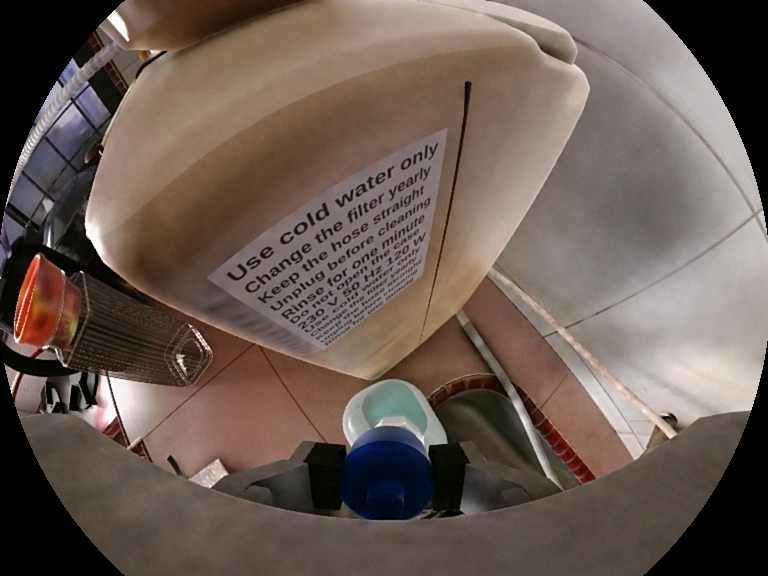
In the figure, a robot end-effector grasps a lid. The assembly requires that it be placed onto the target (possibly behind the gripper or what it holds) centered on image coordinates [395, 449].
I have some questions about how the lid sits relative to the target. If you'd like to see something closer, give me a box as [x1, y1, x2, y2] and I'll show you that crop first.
[340, 390, 470, 520]
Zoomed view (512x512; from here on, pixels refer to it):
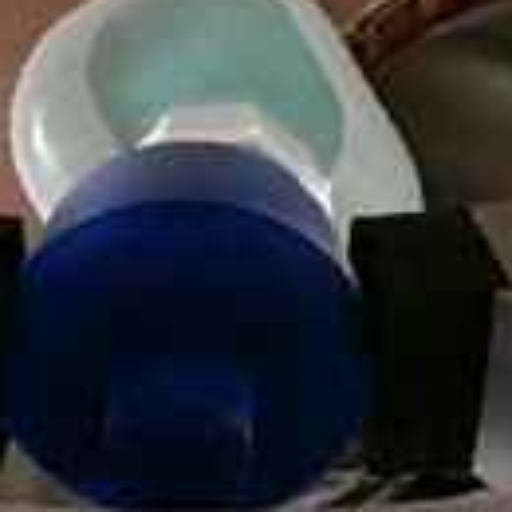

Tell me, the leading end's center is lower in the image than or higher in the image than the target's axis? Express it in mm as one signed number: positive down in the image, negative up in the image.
3.7

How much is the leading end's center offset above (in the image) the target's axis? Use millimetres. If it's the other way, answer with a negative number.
-3.7

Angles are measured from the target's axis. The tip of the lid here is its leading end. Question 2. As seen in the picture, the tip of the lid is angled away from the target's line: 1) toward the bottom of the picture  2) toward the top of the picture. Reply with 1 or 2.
2

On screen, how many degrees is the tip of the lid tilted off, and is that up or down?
3.4°, up
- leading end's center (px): (189, 279)
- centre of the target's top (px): (218, 235)
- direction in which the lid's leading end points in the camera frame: [0.04, 0.30, 0.95]

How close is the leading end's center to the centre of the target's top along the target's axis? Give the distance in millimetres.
Unclear when looking along the axis: about 0 to 6 mm. A side view would help.
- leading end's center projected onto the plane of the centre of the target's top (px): (190, 270)
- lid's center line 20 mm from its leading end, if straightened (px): (183, 346)
